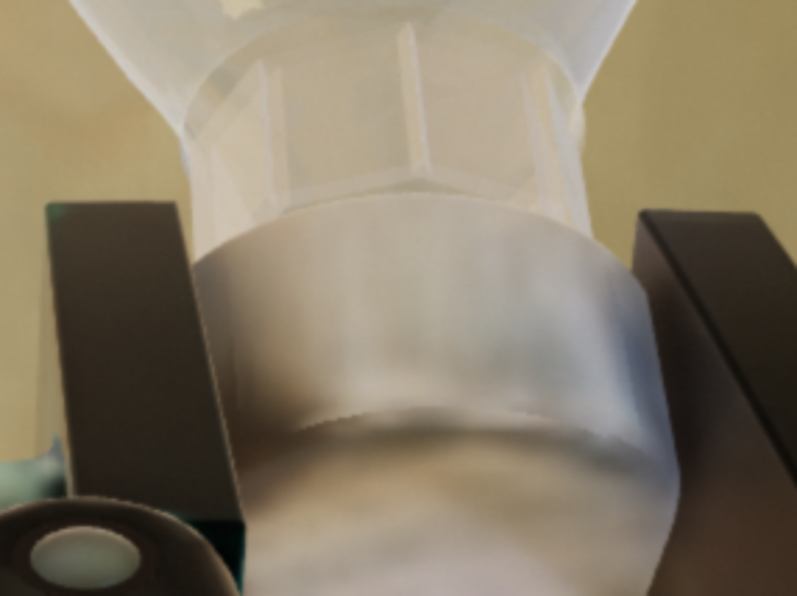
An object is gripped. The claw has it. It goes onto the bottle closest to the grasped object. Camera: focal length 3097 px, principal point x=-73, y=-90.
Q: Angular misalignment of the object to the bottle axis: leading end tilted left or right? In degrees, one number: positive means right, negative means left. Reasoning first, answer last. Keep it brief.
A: Leading end at x=394, y=340
10 mm back along its center line: x=412, y=496
If it were straight, that would be at x=410, y=497
The difference has a component of 2.0 px right
At about 19.15 px/mm, that's 2.0 / 19.15 = 0.1 mm
Its rear end leans asin(0.1 / 10) = 1° that way, so its leading end points left
=> -1
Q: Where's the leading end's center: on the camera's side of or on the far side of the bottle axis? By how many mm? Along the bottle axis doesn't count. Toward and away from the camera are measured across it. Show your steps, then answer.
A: Leading end at x=394, y=340, bottle at x=397, y=288
Gap along the axis ≈ 6.7 mm
Pushed straight on, it lands at x=384, y=242
Its miss has a component of 46.1 px towards the camera
Scale that way ≈ 10.49 px/mm
Offset = 46.1 / 10.49 = 4.4 mm
=> Camera's side, 4.4 mm
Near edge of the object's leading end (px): x=377, y=181
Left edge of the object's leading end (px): x=137, y=364
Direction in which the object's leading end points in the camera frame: [0.01, -0.73, 0.69]
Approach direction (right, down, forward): [0.02, -0.73, 0.68]
